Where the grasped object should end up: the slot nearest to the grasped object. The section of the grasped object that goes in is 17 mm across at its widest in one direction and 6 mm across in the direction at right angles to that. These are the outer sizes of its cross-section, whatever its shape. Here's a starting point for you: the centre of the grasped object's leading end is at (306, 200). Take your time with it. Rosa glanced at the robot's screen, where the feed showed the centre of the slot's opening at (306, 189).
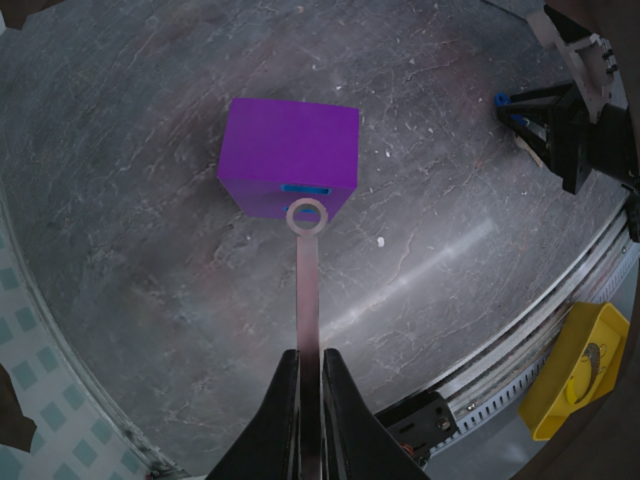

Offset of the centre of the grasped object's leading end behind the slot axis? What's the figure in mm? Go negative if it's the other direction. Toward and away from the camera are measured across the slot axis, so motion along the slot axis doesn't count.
-3.1
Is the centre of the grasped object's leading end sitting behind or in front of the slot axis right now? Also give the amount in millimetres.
in front, 3.1 mm
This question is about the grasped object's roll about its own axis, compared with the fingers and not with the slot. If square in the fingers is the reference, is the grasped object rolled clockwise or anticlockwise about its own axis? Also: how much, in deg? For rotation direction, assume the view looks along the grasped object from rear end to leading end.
anticlockwise, 1°
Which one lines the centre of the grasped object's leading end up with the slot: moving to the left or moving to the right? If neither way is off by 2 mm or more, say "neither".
neither
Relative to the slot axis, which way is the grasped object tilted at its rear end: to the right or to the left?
right
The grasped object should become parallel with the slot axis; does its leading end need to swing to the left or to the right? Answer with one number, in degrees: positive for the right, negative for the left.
+5
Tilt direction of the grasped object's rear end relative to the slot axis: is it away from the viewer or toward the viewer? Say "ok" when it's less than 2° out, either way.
toward
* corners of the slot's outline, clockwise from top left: (283, 184), (329, 189), (327, 194), (283, 190)
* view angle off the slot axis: 73°
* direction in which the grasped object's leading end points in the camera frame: [-0.02, -0.95, 0.30]
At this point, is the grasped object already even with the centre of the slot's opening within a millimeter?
no
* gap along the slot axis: 5.4 mm
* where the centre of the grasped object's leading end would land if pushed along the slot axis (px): (307, 187)
